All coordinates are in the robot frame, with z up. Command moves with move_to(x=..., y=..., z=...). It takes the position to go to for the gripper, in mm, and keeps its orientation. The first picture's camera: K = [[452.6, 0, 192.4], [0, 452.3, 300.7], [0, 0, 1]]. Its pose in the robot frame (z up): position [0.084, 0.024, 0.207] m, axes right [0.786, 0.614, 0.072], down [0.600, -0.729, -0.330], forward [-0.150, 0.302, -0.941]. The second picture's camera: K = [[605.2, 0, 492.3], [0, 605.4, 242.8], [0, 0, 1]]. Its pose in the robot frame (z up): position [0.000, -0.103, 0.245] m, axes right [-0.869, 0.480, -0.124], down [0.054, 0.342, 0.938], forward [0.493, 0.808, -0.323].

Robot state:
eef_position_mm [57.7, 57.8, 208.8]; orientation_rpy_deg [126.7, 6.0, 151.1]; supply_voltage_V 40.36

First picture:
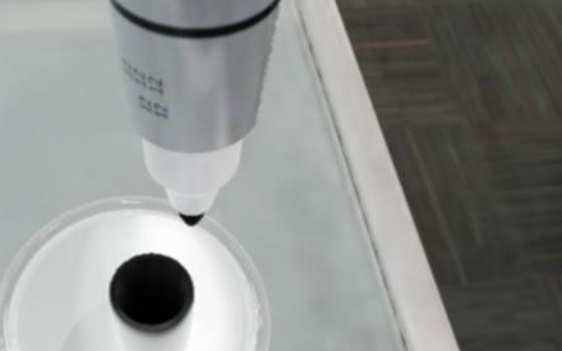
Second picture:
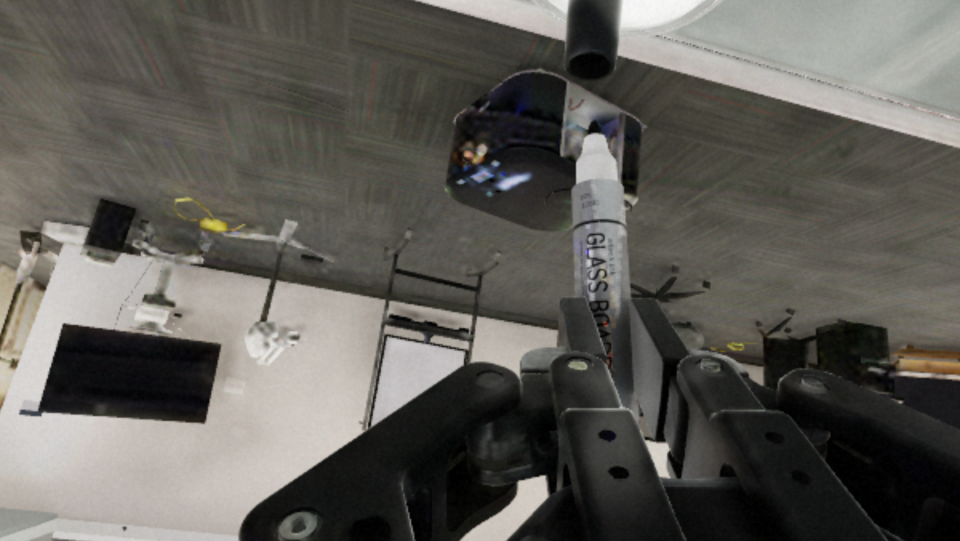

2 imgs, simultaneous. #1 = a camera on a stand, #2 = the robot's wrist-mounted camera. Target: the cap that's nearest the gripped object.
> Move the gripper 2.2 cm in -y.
move_to(x=57.7, y=35.8, z=208.8)
